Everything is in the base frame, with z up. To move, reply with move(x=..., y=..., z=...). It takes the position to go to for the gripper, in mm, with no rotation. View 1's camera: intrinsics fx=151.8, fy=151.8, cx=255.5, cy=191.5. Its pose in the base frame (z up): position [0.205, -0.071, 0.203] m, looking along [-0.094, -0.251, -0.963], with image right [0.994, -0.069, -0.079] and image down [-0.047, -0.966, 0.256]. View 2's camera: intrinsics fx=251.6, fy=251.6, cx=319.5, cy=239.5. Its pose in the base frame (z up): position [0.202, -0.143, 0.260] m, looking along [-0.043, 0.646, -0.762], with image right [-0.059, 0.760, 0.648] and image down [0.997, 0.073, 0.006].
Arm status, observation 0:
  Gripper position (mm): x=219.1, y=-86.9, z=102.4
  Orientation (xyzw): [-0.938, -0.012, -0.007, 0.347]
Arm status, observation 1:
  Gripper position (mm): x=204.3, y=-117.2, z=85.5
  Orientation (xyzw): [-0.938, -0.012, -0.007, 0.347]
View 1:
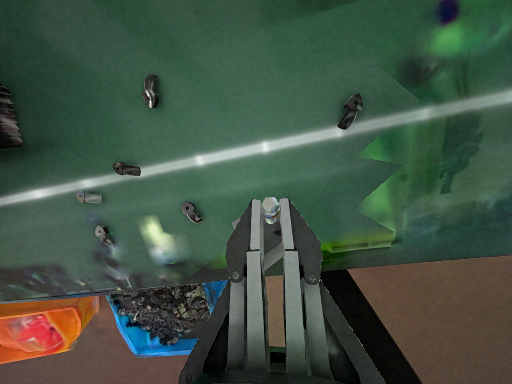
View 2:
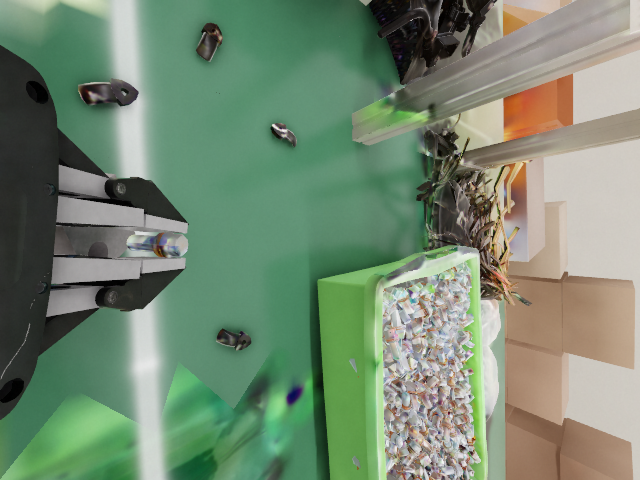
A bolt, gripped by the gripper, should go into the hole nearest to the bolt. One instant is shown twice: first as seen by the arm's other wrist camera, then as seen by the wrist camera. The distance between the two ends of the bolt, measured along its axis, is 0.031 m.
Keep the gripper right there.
move(x=204.3, y=-117.2, z=85.5)

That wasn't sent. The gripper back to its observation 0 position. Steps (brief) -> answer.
Now at x=204.3, y=-117.2, z=85.5
Move by x=14.8, y=30.3, z=16.9
x: 204.3 + 14.8 = 219.1
y: -117.2 + 30.3 = -86.9
z: 85.5 + 16.9 = 102.4
Answer: move(x=219.1, y=-86.9, z=102.4)
